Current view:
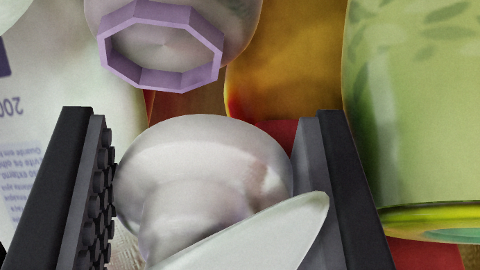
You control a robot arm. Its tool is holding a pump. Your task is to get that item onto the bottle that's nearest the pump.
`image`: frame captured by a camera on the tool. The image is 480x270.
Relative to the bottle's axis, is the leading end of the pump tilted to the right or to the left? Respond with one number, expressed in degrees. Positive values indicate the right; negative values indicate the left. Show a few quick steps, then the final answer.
Leading end at (208, 175)
10 mm back along its center line: (203, 220)
If it were straight, that would be at (203, 230)
The difference has a component of 1.8 px to the left
At about 5.91 px/mm, that's 1.8 / 5.91 = 0.3 mm
Its tail end leans asin(0.3 / 10) = 2° that way, so its leading end points to the right
So: 2

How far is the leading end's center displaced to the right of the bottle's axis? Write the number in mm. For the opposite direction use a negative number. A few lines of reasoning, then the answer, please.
Leading end at (208, 175), bottle at (159, 59)
Gap along the axis ≈ 23.3 mm
Pushed straight on, it lands at (218, 70)
Its miss has a component of 60.0 px to the right
Scale that way ≈ 4.87 px/mm
Offset = 60.0 / 4.87 = 12.3 mm
So: 12.3

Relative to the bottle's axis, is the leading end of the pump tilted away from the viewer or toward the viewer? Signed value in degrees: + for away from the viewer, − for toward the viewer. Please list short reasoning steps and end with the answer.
If it were straight, the pump would be seen about 67° from end-on
It's seen about 47° from end-on
Its tail end leans 67 - 47 = 20° toward the viewer, so its leading end points away from the viewer
So: 20

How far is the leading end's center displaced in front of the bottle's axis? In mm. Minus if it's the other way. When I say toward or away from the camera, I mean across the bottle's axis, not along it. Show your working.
Leading end at (208, 175), bottle at (159, 59)
Gap along the axis ≈ 23.3 mm
Pushed straight on, it lands at (218, 70)
Its miss has a component of 3.3 px away from the viewer
Scale that way ≈ 2.75 px/mm
Offset = 3.3 / 2.75 = 1.2 mm
So: -1.2
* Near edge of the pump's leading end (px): (222, 110)
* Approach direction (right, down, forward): [0.04, -0.82, 0.57]
